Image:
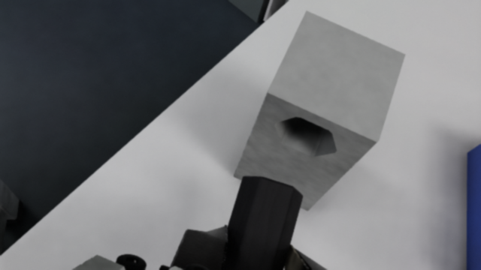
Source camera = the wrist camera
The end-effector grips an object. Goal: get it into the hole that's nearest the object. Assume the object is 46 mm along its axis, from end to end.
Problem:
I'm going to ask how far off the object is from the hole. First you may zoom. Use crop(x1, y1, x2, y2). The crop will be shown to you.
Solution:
crop(180, 10, 440, 270)
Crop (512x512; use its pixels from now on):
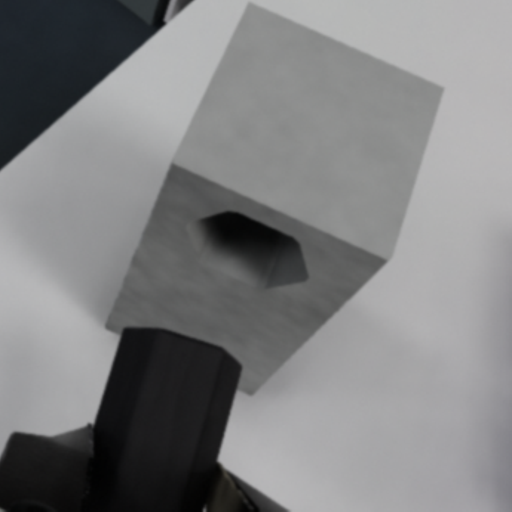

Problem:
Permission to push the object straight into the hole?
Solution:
No. Tilt the object's rear end 6 degrees left and 15 degrees closer to the camera, pivoting on its leading end. Shift the object 4 mm right and 7 mm closer to the camera. Then guide it straight in.

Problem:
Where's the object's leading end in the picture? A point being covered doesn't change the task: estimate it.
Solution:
x=183, y=343

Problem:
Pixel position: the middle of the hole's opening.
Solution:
x=247, y=252

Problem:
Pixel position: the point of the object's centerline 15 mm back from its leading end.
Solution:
x=160, y=425

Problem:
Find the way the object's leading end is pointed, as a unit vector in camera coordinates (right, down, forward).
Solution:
[0.29, -0.93, 0.24]

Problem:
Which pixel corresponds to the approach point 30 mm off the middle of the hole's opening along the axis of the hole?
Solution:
x=188, y=396

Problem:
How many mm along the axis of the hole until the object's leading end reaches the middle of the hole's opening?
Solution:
19 mm

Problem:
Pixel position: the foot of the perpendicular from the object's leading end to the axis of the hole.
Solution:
x=211, y=338

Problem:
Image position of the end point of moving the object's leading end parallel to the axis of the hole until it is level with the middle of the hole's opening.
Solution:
x=218, y=260

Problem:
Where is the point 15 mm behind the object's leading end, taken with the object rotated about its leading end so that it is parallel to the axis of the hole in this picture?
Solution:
x=152, y=418
